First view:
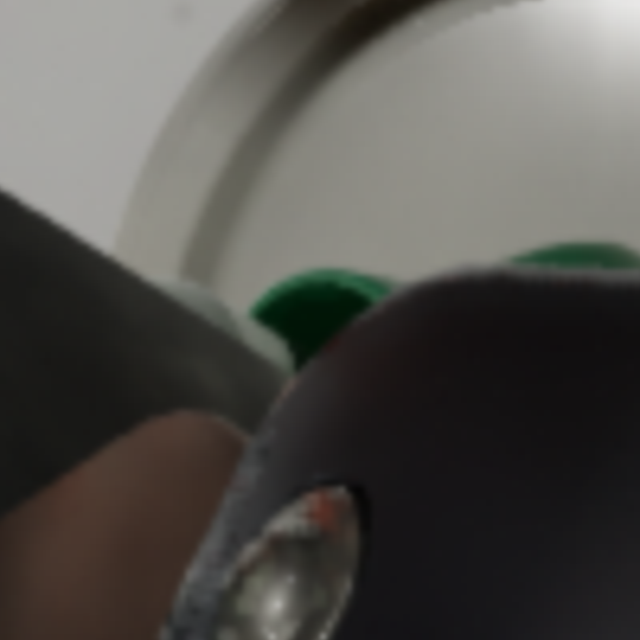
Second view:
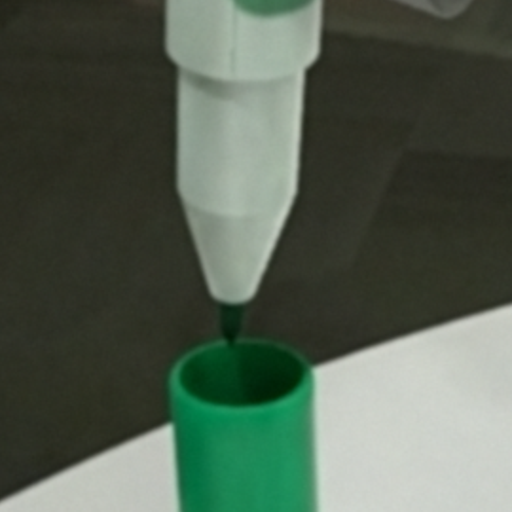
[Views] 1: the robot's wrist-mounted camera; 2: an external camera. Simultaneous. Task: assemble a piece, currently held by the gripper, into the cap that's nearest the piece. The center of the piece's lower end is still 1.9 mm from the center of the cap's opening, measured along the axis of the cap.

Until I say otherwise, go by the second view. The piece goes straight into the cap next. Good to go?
Not yet. Swing the piece's back end 4.4° left and 5.0° away from the camera, pivoting on its leading end. Then push it straight in.
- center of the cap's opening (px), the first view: [320, 377]
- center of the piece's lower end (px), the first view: [315, 361]
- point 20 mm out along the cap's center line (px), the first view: [141, 359]
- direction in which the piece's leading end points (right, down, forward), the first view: [0.50, 0.14, 0.85]
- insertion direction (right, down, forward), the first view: [0.42, 0.22, 0.88]
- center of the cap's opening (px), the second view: [241, 373]
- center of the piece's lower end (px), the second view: [230, 348]
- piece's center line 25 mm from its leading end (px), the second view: [241, 47]
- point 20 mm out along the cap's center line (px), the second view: [228, 128]
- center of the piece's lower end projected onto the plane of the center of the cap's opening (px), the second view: [231, 370]
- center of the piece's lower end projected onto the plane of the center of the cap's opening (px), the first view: [330, 363]
